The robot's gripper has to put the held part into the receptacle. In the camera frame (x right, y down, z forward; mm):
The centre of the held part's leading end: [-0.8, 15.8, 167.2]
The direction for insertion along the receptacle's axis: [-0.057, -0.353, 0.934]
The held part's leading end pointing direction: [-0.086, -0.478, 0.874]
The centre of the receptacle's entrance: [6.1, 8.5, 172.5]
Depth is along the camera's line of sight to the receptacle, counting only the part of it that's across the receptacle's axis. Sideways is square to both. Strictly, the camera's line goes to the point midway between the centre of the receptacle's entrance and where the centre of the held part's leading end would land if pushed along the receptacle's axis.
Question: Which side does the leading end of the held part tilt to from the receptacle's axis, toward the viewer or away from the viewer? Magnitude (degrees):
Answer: 8.1° toward

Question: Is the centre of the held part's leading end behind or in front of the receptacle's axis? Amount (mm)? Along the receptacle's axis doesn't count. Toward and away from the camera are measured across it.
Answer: 3.7 mm behind

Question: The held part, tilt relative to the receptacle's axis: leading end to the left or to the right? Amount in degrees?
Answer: 0.4° left

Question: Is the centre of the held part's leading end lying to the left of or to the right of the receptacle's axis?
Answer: Left
